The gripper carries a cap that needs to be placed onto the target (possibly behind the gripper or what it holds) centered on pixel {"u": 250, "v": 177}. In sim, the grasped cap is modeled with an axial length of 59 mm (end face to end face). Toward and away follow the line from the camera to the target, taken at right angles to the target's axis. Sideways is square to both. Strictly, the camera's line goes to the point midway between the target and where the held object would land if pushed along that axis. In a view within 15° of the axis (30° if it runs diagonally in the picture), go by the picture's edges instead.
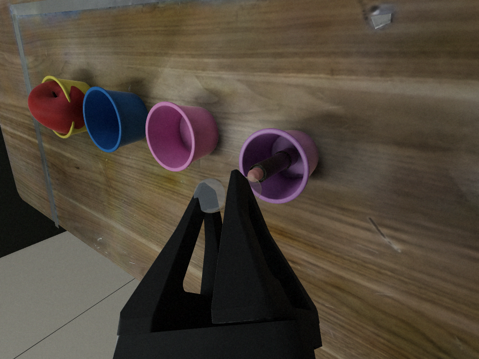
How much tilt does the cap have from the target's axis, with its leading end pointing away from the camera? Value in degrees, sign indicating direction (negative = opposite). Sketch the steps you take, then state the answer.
Leading end at [248, 189]
50 mm back along its center line: [218, 193]
If it were straight, that would be at [204, 216]
The difference has a component of 19.2 px toward the camera
At about 1.24 px/mm, that's 19.2 / 1.24 = 15.5 mm
Its back end leans asin(15.5 / 50) = 18° that way, so its leading end points away from the camera
Answer: 18
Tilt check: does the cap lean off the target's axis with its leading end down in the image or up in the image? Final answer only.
down
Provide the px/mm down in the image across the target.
1.3
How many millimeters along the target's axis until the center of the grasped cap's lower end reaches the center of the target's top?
6.6 mm
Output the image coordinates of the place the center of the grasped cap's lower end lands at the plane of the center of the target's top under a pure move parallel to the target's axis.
[253, 187]
